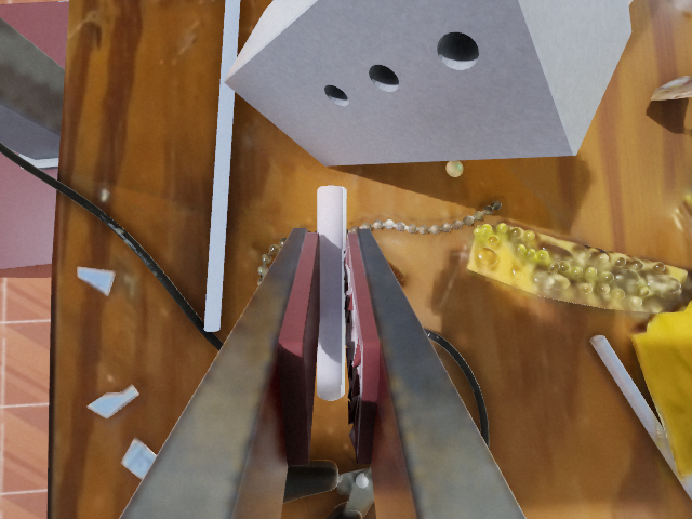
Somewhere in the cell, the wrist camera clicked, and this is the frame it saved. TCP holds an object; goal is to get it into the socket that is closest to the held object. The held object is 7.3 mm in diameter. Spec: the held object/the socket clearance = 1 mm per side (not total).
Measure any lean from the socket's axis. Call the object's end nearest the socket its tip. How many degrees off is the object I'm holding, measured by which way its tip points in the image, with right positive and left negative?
-28°
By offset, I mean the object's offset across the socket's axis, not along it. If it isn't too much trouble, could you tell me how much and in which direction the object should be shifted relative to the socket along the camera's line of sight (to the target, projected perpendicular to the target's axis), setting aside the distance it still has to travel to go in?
4.4 mm away from the camera
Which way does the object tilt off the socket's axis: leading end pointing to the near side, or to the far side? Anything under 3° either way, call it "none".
Near side
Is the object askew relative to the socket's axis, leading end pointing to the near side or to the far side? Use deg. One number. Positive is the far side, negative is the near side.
-5
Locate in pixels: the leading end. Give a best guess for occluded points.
(332, 187)
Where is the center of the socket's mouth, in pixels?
(383, 78)
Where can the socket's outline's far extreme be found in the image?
(378, 88)
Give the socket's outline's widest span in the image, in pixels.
34 px
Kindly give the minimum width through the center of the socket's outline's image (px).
22 px
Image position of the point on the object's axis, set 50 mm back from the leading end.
(330, 381)
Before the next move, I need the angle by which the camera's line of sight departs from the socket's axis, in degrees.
55°
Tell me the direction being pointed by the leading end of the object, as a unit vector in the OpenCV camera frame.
[0.01, -1.00, -0.06]
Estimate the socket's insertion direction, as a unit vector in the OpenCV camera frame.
[0.45, -0.89, 0.09]
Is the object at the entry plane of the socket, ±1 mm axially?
No
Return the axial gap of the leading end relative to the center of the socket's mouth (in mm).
35.1 mm
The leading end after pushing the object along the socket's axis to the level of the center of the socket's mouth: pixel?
(393, 71)
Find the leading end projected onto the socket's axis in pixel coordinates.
(325, 189)
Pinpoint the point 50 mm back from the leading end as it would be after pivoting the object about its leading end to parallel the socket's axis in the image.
(235, 370)
